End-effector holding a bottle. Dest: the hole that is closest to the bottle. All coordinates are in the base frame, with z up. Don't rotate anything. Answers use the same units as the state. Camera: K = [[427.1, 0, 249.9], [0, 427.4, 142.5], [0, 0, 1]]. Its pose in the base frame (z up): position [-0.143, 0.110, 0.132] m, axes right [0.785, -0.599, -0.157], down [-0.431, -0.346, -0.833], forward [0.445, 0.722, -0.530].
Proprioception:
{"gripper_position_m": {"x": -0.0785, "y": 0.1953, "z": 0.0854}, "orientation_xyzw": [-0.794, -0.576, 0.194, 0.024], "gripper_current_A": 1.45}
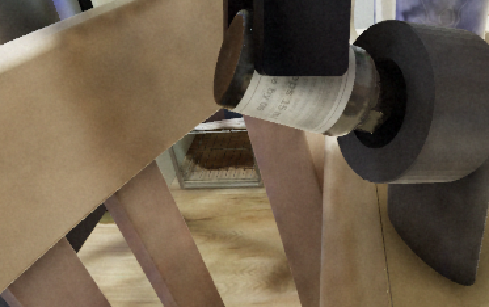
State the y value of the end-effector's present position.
0.1953
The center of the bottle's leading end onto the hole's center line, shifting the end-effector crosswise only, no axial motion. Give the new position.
{"x": -0.0779, "y": 0.1981, "z": 0.0843}
